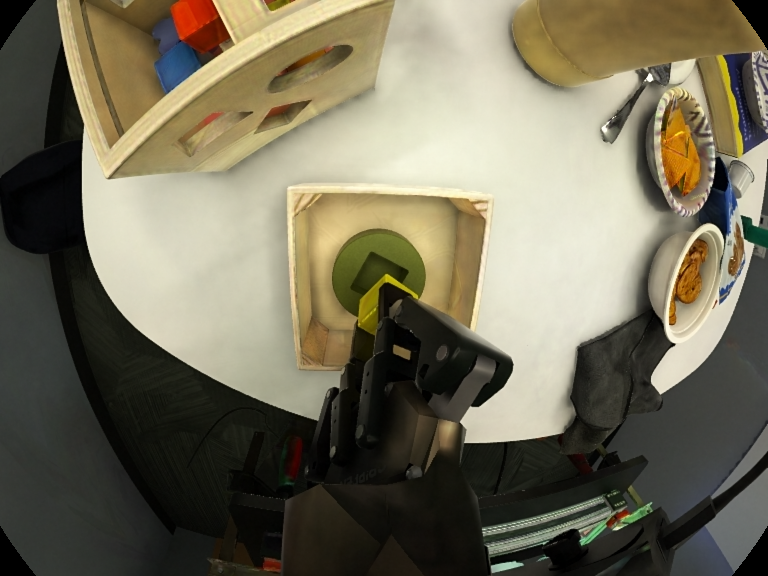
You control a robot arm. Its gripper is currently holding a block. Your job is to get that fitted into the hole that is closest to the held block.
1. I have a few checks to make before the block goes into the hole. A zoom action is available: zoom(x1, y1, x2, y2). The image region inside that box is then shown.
zoom(340, 250, 450, 360)
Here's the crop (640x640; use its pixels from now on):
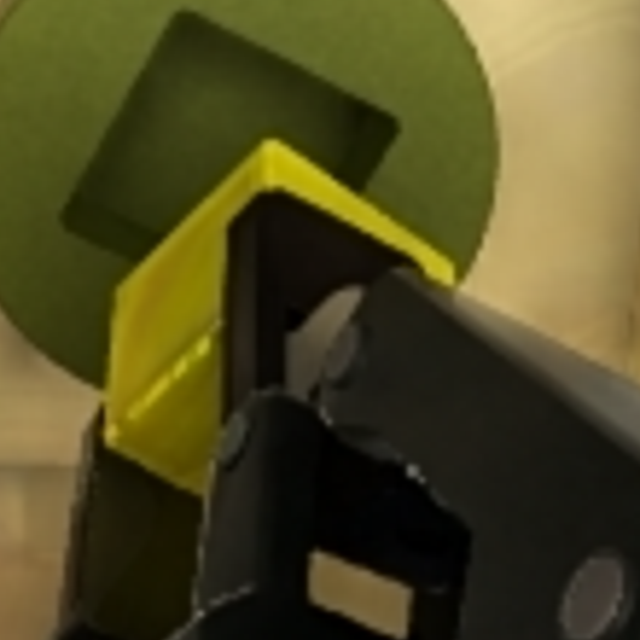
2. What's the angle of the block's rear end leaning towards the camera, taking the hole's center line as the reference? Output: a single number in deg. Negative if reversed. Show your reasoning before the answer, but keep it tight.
If it were straight, the block would be seen about 23° from end-on
It's seen about 37° from end-on
Its rear end leans 37 - 23 = 14° farther from the camera, so its leading end points closer to the camera
=> -14
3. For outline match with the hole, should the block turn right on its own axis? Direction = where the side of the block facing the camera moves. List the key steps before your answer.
Across its leading end, its midline runs from (188, 213) to (374, 339)
Matched to the hole, that would run from (176, 227) to (387, 325)
So it's rolled about 10° right
=> no
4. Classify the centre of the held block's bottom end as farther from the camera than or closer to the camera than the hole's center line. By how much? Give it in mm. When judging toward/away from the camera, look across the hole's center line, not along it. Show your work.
Leading end at (283, 277), hole at (229, 173)
Gap along the axis ≈ 23.3 mm
Pushed straight in, it lands at (266, 210)
Its miss has a component of 45.3 px farther from the camera
Scale that way ≈ 7.03 px/mm
Offset = 45.3 / 7.03 = 6.4 mm
=> farther, 6.4 mm
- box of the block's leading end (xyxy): [110, 130, 458, 409]
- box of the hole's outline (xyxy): [54, 2, 405, 333]
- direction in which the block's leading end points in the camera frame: [-0.01, -0.58, 0.82]
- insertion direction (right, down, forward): [-0.08, -0.36, 0.93]
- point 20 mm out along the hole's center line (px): (240, 227)
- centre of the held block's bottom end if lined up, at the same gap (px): (242, 237)
